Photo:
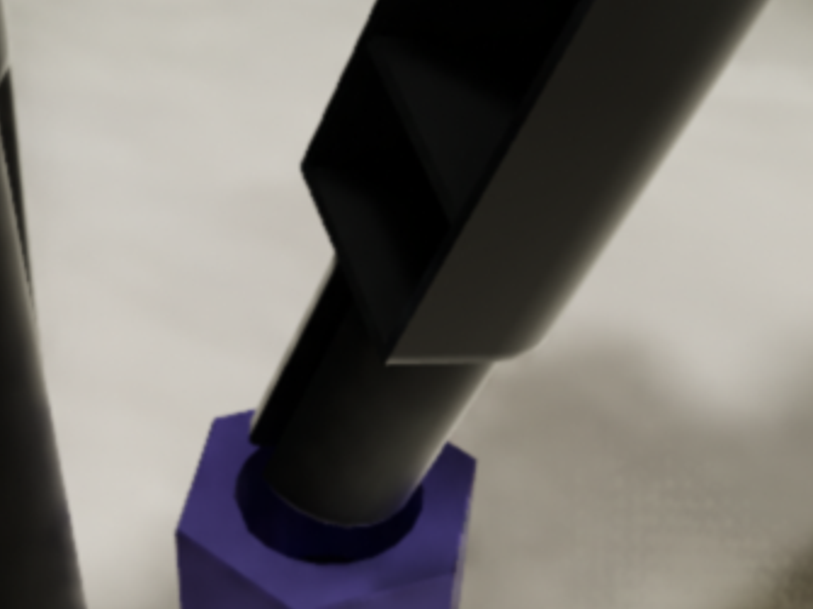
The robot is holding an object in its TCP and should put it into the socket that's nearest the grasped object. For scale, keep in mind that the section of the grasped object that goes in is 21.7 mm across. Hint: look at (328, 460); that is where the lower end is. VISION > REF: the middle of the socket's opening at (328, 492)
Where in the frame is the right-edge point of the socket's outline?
(423, 495)
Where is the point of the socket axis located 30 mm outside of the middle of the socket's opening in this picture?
(333, 310)
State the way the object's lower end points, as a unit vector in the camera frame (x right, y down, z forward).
[-0.36, 0.58, 0.73]
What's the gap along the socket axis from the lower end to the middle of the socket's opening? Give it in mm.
5 mm
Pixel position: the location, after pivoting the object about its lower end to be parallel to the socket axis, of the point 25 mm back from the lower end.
(333, 306)
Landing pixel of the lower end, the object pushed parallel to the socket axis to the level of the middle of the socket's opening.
(328, 488)
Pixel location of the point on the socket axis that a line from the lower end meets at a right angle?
(329, 465)
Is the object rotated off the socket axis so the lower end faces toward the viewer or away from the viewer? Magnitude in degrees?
1 deg away
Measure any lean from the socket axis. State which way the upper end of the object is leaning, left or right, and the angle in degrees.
Right, 20 degrees
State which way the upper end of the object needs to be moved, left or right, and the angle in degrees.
Left, 20 degrees
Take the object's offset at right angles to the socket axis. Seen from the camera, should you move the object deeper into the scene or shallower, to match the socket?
Shallower
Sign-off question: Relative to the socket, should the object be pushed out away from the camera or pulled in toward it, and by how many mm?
In toward the camera, 1 mm
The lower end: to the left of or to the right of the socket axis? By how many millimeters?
0 mm
